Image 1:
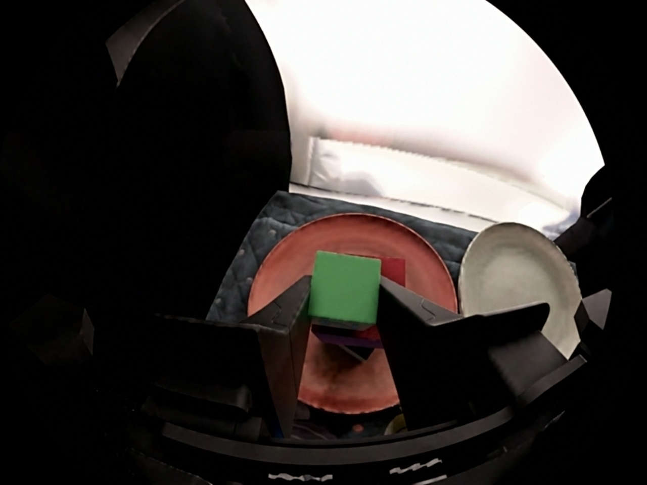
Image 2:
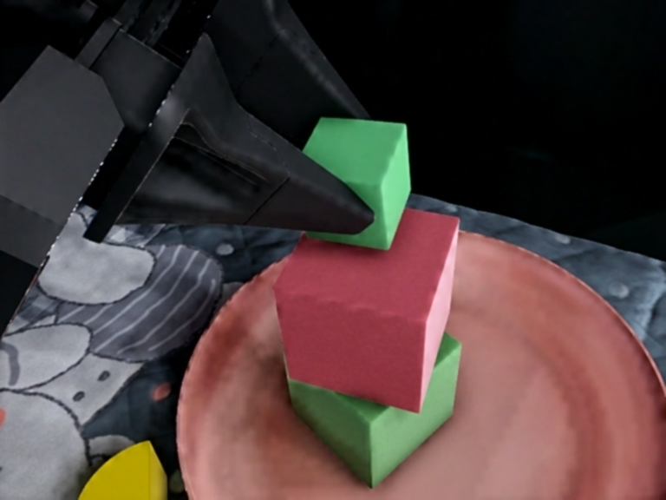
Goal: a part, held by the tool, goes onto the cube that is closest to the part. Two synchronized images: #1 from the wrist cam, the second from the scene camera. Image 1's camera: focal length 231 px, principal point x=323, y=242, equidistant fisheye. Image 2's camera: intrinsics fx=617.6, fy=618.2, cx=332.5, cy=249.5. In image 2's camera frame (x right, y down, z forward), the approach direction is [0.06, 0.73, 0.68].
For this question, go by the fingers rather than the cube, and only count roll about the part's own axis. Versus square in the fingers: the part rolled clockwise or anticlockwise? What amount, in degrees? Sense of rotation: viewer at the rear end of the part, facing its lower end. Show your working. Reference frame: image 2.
Across its lower end, its midline runs from x=320, y=207 to x=400, y=219
Square in the fingers, that would run from x=318, y=212 to x=401, y=214
So it's rolled about 9° clockwise
So: 9 degrees clockwise
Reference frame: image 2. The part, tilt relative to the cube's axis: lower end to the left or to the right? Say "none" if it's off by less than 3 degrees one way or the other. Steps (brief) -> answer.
Lower end at x=359, y=213
20 mm back along its center line: x=352, y=169
If it were straight, that would be at x=357, y=165
The difference has a component of 5.5 px to the left
At about 3.15 px/mm, that's 5.5 / 3.15 = 1.7 mm
Its rear end leans asin(1.7 / 20) = 5° that way, so its lower end points to the right
So: Right
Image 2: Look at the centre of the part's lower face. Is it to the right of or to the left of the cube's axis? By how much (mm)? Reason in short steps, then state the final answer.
Lower end at x=359, y=213, cube at x=370, y=249
Gap along the axis ≈ 5.1 mm
Pushed straight on, it lands at x=360, y=224
Its miss has a component of 9.4 px to the left
Scale that way ≈ 2.96 px/mm
Offset = 9.4 / 2.96 = 3.2 mm
So: 3.2 mm left
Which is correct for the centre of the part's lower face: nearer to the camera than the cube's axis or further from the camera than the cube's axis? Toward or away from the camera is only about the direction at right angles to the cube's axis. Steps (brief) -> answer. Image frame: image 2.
Image 2: lower end at x=359, y=213, cube at x=370, y=249
Image 1: lower end at x=340, y=301, cube at x=361, y=293
Let g be the gap along the axis, d the offset away from image 2's camera, and s the offset to the right in image 2
s ≈ -3.2 mm
In image 2 it looks 12.4 mm out along the axis: 0.73 g + 0.68 d + 0.01 s = 12.4
In image 1 it looks -10.8 mm across the axis (right is positive): -0.93 d - 0.36 s = -10.8
Solving: g = 5.1 mm, d = 12.9 mm
So: Further
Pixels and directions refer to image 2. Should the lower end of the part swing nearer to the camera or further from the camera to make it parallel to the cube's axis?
Nearer
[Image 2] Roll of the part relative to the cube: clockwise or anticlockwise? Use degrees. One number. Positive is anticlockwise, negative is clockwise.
0
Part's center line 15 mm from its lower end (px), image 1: x=342, y=294
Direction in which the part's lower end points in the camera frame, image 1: [-0.01, 0.46, 0.89]
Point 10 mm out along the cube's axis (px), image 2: x=369, y=226
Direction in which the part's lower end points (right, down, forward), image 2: [0.15, 0.65, 0.74]
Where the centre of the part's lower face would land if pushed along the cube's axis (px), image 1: x=340, y=303
